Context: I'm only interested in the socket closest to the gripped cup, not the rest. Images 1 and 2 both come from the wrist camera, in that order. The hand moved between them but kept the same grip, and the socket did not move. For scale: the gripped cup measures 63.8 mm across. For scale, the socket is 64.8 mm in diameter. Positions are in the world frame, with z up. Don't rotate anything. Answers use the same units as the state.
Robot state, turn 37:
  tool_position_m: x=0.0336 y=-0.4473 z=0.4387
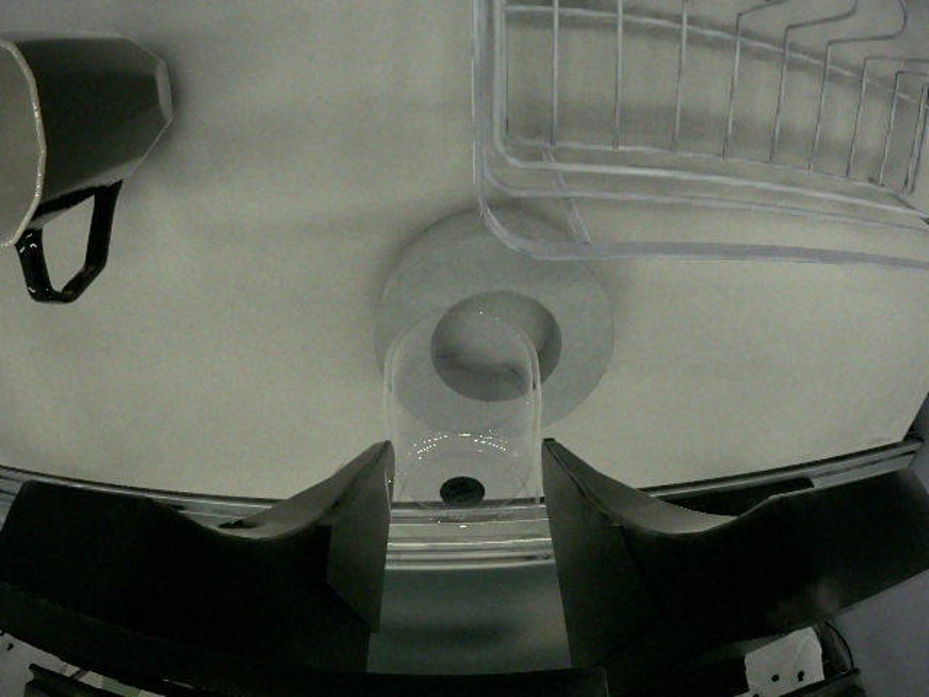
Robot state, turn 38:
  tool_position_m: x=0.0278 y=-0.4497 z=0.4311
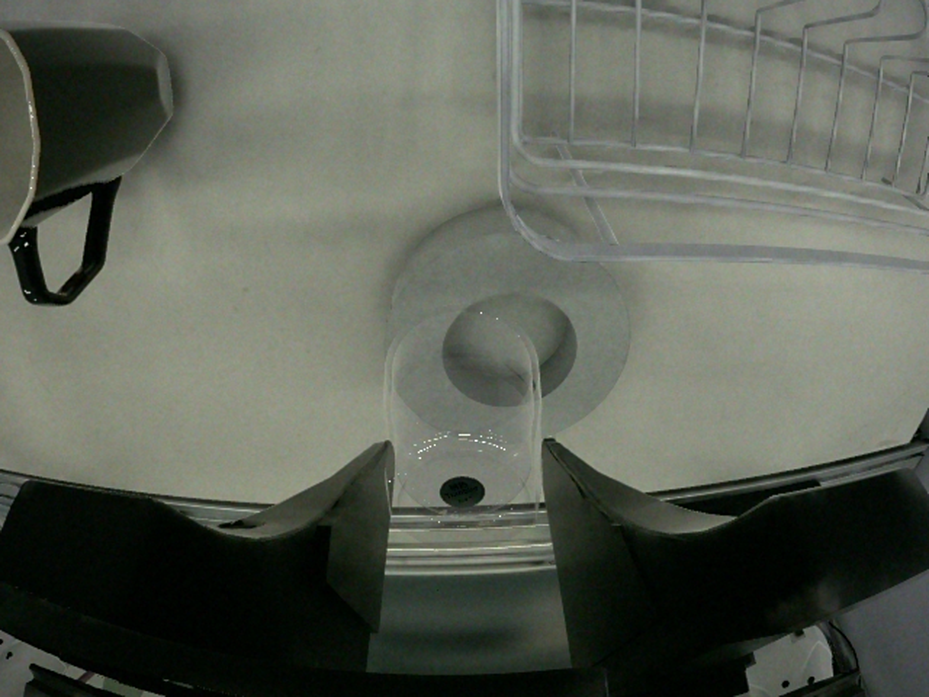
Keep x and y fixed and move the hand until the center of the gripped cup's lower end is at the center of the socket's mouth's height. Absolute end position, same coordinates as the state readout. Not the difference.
x=0.0278 y=-0.4497 z=0.4030

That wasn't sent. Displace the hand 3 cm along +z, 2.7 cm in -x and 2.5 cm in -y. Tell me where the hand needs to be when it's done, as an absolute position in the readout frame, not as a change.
x=0.0008 y=-0.4747 z=0.4611

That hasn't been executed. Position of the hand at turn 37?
x=0.0336 y=-0.4473 z=0.4387
